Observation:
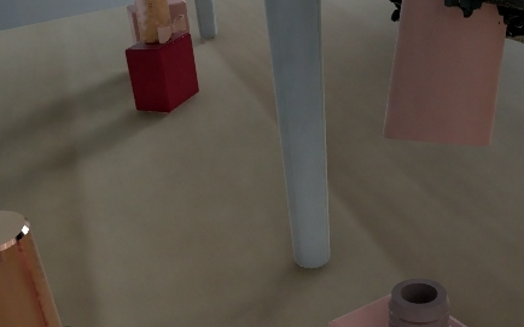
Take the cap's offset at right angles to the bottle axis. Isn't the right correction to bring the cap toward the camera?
Yes

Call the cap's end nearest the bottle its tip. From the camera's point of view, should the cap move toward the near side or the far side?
Toward the near side.

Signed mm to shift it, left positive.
2 mm

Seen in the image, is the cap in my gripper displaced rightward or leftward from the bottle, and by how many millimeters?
Rightward, 2 mm

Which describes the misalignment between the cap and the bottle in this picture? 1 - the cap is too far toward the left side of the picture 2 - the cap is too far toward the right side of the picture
2

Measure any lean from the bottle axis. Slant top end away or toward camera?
toward

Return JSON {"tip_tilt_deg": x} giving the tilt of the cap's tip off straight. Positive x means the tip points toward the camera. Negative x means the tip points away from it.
{"tip_tilt_deg": 23}

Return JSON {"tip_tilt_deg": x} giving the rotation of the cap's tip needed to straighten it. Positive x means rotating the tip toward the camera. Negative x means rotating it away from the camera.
{"tip_tilt_deg": -23}

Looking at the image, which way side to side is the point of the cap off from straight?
Left

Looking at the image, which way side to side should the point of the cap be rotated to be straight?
Right
